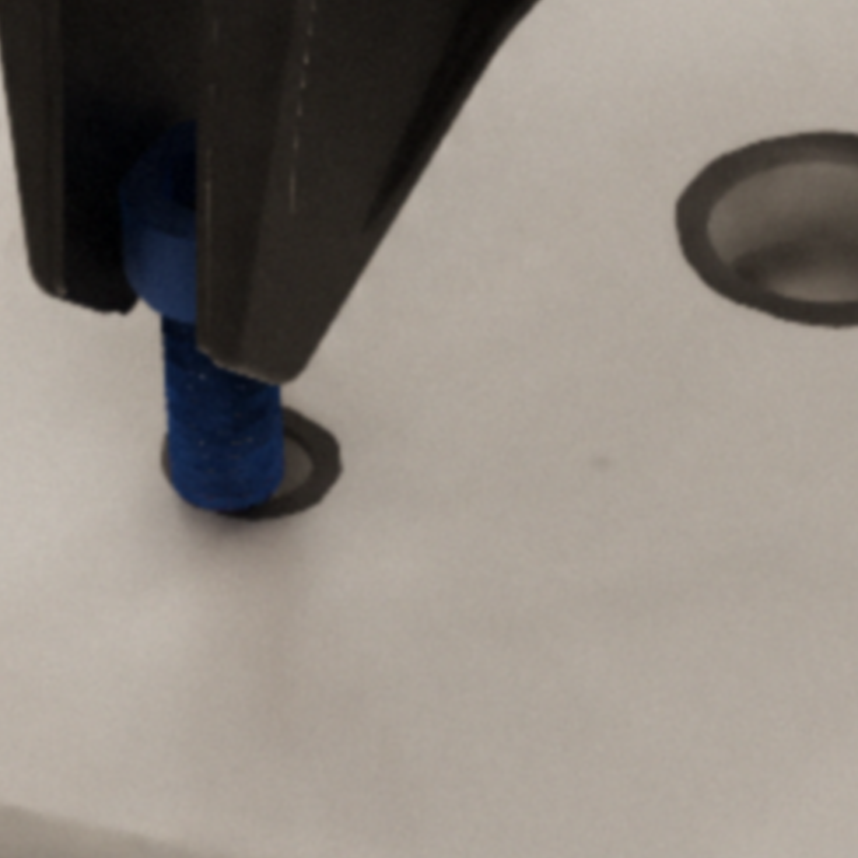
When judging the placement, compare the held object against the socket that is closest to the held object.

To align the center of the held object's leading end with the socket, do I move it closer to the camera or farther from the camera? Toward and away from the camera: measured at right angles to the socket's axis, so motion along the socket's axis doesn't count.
Farther

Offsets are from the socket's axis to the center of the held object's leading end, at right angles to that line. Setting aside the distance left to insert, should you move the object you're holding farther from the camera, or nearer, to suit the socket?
Farther

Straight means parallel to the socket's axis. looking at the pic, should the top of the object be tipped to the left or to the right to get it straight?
right

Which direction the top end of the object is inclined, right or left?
It is inclined to the left.
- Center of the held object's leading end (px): [228, 478]
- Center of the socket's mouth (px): [251, 460]
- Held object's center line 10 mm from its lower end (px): [221, 376]
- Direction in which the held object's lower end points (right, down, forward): [0.09, 0.69, 0.72]
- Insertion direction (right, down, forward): [0.03, 0.74, 0.68]
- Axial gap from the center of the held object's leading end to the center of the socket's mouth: 1.1 mm
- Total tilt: 5°
